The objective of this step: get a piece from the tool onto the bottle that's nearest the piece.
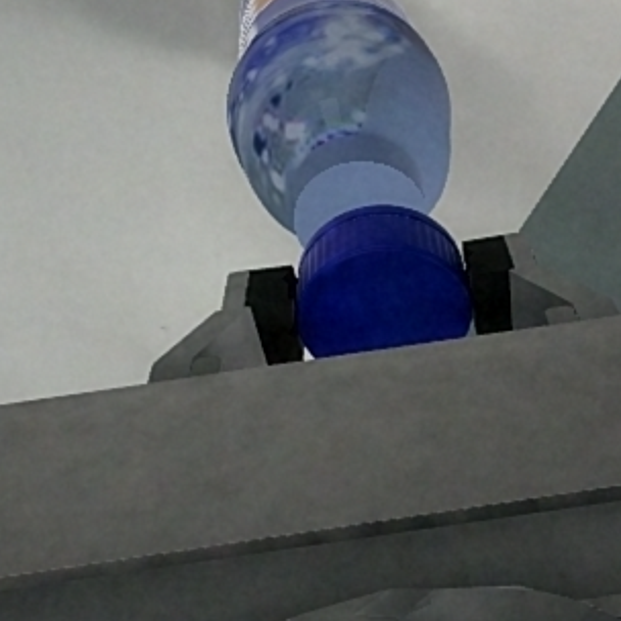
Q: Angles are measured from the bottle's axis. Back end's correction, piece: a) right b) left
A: a

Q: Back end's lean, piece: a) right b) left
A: b
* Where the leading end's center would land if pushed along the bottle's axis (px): (374, 241)

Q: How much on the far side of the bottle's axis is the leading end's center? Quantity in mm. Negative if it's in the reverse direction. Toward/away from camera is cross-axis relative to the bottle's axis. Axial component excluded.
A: +7
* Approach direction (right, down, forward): [-0.16, -0.56, 0.81]

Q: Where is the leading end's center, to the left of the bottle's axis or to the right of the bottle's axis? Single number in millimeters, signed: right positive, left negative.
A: +2

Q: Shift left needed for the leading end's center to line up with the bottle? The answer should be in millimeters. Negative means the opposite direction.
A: +2
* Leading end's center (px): (381, 277)
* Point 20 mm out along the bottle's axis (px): (370, 262)
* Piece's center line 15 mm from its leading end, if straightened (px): (389, 313)

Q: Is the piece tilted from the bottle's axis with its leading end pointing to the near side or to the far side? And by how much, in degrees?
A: 0°
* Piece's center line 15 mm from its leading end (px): (385, 313)
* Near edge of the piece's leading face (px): (367, 204)
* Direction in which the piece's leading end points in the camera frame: [-0.11, -0.57, 0.81]
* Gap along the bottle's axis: 17 mm
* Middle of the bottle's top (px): (362, 221)
